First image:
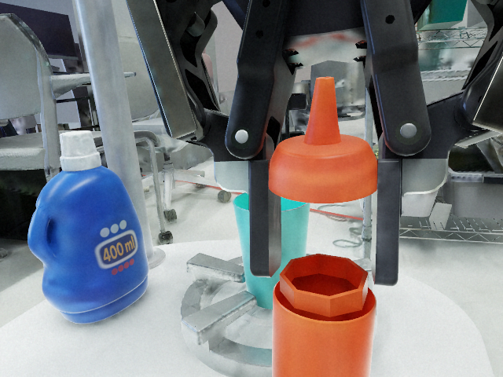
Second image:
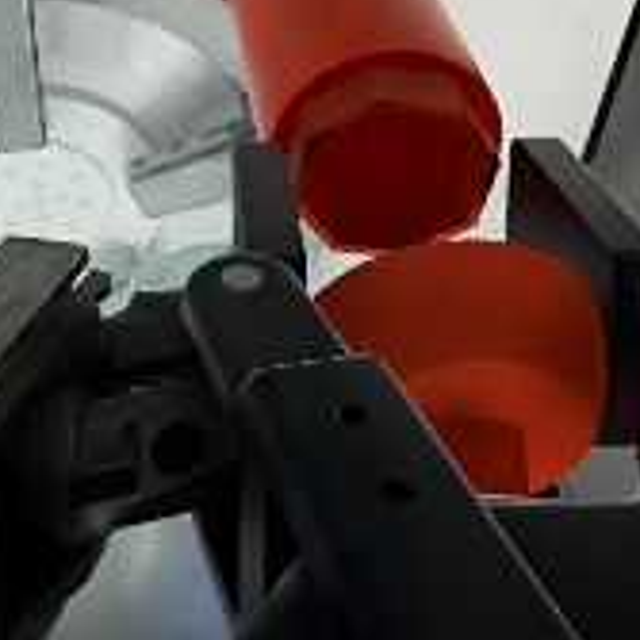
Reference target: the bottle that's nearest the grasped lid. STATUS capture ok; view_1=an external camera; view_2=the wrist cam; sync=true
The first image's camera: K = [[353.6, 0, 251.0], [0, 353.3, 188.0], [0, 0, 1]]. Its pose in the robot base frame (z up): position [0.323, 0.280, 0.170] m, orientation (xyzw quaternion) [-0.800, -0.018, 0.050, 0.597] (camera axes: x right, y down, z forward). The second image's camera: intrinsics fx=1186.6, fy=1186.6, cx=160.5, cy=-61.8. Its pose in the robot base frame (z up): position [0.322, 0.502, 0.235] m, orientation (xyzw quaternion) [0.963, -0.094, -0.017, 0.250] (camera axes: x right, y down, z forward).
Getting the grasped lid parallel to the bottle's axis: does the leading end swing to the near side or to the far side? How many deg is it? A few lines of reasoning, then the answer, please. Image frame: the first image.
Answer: If it were straight, the grasped lid would be seen about 74° from end-on
It's seen about 68° from end-on
Its tail end leans 74 - 68 = 6° to the near side, so its leading end points to the far side
So: near side, 6°
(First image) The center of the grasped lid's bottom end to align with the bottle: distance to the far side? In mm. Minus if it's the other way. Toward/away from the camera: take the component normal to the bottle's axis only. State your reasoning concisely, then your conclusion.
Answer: The first image: leading end at (321, 182), bottle at (323, 273)
The second image: leading end at (440, 340), bottle at (393, 183)
Let g be the gap along the axis, d the offset away from the first image's camera, and s the offset to the right in the first image
s ≈ -0.5 mm
In the first image it looks 28.7 mm out along the axis: 0.87 g + 0.5 d = 28.7
In the second image it looks 18.2 mm out along the axis: 0.67 g - 0.73 d + 0.16 s = 18.2
Solving: g = 31.0 mm, d = 3.4 mm
So: -3.4
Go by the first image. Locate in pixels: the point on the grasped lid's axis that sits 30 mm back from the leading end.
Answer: (320, 86)
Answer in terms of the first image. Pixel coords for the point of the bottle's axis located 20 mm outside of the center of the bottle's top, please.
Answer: (323, 218)
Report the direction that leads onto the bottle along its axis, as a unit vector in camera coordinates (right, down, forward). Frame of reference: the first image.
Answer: [0.06, 0.96, 0.28]
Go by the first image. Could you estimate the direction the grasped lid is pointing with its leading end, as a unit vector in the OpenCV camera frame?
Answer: [0.09, 0.92, 0.38]
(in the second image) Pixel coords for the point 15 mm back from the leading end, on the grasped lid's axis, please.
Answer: (470, 463)
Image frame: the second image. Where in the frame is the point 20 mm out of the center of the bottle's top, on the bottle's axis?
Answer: (423, 290)
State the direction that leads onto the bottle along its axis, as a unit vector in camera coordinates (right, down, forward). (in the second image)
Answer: [-0.01, -0.49, 0.87]
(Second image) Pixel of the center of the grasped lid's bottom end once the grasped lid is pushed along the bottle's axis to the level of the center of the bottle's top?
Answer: (390, 163)
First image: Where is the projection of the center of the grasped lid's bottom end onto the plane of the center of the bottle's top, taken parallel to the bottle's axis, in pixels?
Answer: (321, 268)
